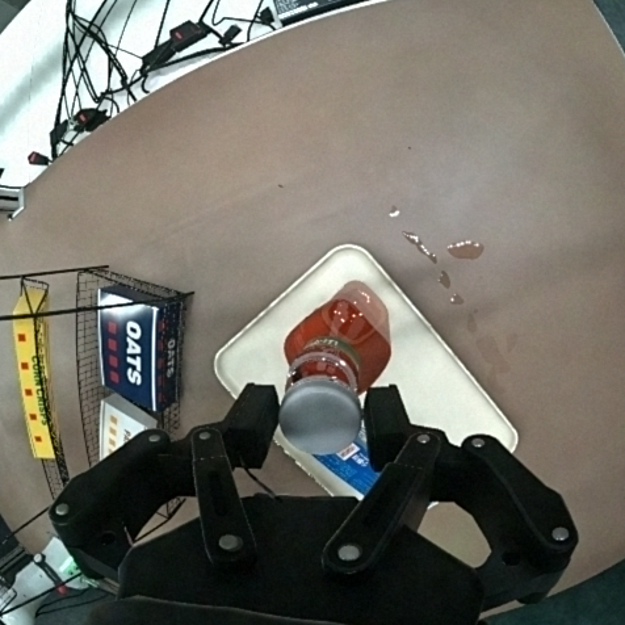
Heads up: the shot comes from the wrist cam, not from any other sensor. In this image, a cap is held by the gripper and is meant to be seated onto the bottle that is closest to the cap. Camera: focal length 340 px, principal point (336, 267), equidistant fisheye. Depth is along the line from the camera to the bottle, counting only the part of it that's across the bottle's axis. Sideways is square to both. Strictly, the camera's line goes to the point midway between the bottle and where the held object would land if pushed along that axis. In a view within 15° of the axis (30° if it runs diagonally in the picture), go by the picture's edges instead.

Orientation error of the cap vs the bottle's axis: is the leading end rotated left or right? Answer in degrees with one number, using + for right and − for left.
-7
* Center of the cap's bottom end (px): (321, 411)
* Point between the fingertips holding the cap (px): (322, 399)
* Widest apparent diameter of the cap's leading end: 81 px
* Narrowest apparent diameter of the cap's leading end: 68 px
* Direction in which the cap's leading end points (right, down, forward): [0.02, -0.10, 1.00]
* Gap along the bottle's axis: 17.0 mm
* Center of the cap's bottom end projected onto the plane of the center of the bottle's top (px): (326, 397)
